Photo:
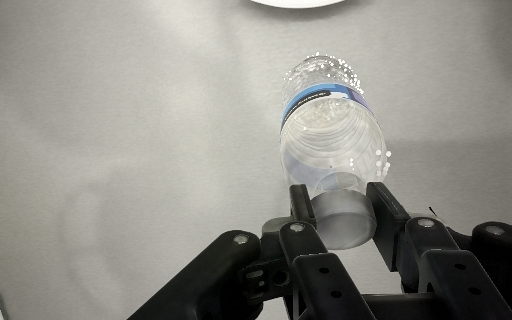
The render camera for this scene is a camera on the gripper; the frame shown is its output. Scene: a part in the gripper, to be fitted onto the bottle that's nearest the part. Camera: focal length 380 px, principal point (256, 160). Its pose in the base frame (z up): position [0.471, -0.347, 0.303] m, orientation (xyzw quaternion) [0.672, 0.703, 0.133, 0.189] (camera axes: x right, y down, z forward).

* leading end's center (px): (337, 209)
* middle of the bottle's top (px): (342, 204)
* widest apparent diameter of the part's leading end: 69 px
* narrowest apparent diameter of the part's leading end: 40 px
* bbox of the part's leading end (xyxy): [303, 187, 371, 228]
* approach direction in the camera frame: [0.09, -0.44, 0.89]
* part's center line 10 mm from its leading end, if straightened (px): (339, 223)
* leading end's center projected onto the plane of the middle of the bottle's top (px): (334, 196)
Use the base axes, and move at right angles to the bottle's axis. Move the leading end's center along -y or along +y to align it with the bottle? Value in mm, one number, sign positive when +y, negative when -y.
+4
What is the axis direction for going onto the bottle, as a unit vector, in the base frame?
[0.00, 0.00, -1.00]
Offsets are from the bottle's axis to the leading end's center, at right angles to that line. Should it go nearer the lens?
No
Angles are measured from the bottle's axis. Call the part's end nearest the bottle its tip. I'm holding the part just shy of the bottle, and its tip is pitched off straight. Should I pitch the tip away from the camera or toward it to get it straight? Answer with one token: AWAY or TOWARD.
AWAY
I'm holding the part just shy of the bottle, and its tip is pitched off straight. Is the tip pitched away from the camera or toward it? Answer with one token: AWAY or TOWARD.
TOWARD
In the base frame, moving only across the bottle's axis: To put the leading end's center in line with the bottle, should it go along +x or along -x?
+x
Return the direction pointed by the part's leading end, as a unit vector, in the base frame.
[-0.34, -0.10, -0.93]
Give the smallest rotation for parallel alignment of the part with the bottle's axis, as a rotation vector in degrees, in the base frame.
[6, -20, 0]
